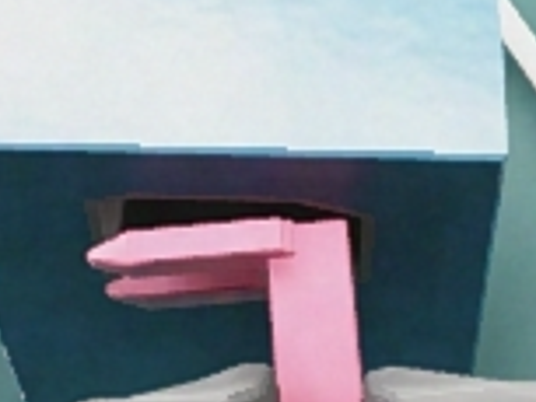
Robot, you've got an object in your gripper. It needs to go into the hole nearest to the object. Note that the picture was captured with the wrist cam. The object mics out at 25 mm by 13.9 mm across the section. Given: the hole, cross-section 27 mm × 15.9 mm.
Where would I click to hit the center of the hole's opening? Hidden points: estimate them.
(231, 244)

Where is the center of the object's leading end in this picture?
(222, 249)

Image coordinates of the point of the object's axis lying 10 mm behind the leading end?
(227, 345)

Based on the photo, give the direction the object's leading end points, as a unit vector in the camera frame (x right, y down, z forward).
[-0.06, -0.91, 0.41]

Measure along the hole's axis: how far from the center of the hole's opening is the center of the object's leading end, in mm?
4.1 mm

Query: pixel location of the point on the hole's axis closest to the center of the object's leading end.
(228, 278)

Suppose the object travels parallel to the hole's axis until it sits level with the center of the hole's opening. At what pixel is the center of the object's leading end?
(225, 215)

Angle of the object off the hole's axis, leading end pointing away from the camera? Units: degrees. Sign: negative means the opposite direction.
-12

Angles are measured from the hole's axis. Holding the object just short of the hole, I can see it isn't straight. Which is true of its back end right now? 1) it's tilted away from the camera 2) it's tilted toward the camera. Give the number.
1

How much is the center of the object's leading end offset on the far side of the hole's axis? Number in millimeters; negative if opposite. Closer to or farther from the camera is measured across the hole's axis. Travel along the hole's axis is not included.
-5.2

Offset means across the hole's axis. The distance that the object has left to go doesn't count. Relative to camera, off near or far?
Near

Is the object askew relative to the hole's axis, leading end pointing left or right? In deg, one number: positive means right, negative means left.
-8

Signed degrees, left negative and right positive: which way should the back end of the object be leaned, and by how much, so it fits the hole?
-8°

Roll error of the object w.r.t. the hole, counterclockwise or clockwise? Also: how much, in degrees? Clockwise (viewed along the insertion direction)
counterclockwise, 2 degrees

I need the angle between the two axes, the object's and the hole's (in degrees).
14 degrees
